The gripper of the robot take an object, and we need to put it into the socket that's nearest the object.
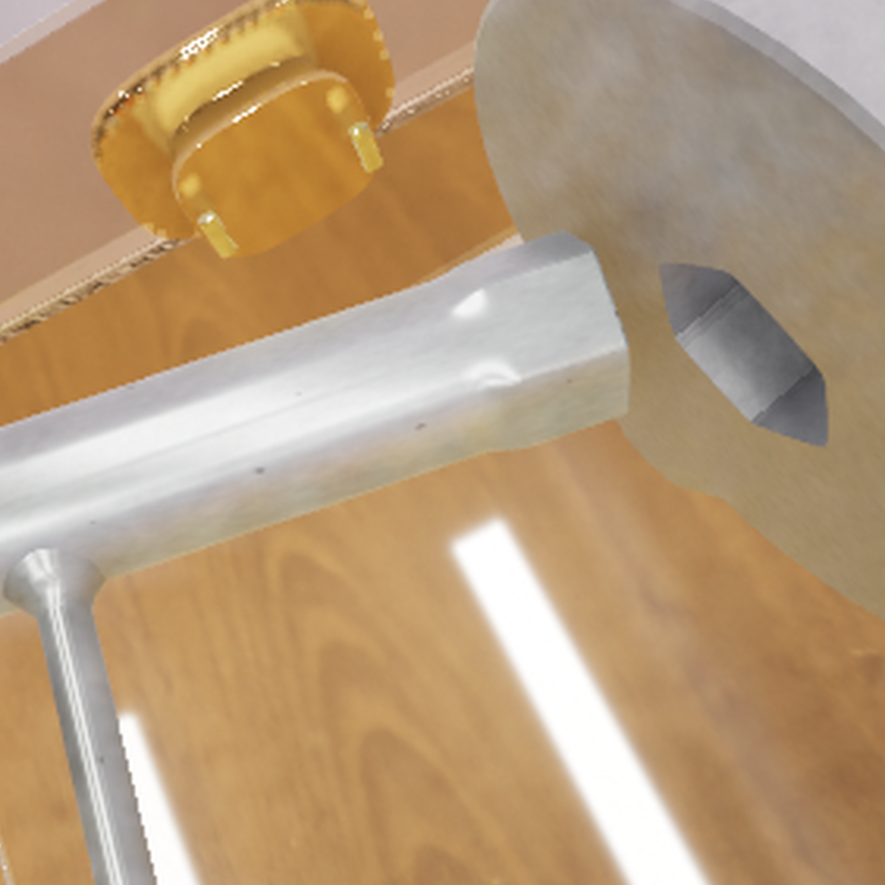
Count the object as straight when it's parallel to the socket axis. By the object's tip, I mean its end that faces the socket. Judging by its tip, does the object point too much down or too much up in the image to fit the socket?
down

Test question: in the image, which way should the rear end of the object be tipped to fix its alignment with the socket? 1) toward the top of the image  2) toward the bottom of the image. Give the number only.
2
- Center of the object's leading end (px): (596, 320)
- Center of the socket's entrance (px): (741, 354)
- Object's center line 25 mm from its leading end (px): (319, 415)
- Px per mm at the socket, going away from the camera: 4.5
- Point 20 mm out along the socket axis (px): (564, 505)
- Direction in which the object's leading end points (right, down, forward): [0.95, -0.32, 0.00]
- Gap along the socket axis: 7.7 mm
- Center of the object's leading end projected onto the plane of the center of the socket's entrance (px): (664, 263)
